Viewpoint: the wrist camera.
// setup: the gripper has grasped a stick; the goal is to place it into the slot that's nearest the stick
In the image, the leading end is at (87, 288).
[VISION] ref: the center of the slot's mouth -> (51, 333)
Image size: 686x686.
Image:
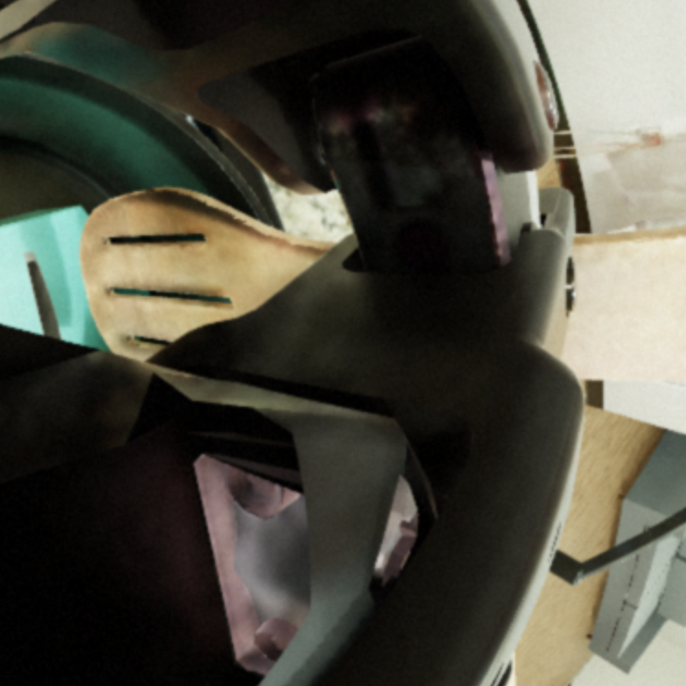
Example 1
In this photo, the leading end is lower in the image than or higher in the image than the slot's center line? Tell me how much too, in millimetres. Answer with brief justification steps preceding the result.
Leading end at (87, 288), slot at (51, 333)
Gap along the axis ≈ 12.4 mm
Pushed straight in, it lands at (67, 285)
Its miss has a component of 50.4 px toward the top of the picture
Scale that way ≈ 2.88 px/mm
Offset = 50.4 / 2.88 = 17.5 mm
=> higher, 17.5 mm
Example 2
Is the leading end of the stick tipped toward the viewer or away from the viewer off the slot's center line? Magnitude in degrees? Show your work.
If it were straight, the stick would be seen about 34° from end-on
It's seen about 34° from end-on
Its back end leans 34 - 34 = 0°
=> 0°
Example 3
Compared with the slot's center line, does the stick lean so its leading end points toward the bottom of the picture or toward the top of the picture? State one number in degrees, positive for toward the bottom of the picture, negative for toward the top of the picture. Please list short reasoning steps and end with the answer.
Leading end at (87, 288)
50 mm back along its center line: (197, 296)
If it were straight, that would be at (197, 300)
The difference has a component of 4.2 px toward the top of the picture
At about 3.91 px/mm, that's 4.2 / 3.91 = 1.1 mm
Its back end leans asin(1.1 / 50) = 1° that way, so its leading end points toward the bottom of the picture
=> 1
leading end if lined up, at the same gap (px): (71, 339)
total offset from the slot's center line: 17.7 mm
